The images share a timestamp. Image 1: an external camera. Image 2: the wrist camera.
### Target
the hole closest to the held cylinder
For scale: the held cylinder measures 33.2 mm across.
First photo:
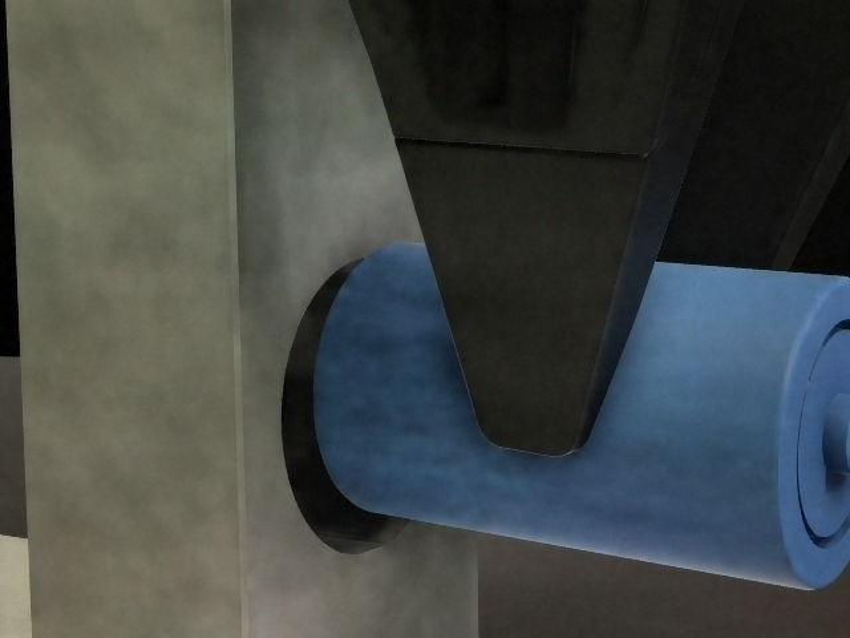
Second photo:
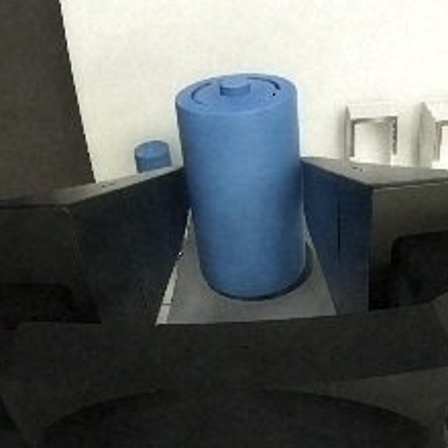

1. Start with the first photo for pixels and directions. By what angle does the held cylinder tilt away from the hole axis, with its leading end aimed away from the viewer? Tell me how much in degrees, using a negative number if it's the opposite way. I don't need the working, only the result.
1
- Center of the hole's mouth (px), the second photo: (258, 261)
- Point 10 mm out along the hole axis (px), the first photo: (438, 411)
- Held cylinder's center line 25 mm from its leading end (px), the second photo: (246, 197)
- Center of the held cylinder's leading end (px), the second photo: (253, 264)
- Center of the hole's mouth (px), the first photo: (369, 406)

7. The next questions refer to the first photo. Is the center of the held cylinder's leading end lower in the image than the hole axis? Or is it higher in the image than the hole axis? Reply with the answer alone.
Higher
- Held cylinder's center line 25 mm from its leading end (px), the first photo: (564, 399)

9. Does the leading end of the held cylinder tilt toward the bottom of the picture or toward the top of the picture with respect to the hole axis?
Up
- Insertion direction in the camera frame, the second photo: [0.09, 0.92, 0.38]
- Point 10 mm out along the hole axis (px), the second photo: (254, 237)
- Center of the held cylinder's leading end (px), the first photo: (387, 376)
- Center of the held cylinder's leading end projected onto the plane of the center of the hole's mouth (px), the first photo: (374, 376)
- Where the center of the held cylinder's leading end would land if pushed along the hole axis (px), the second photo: (253, 269)

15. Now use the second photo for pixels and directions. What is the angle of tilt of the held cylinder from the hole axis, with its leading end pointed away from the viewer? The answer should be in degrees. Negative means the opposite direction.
-3
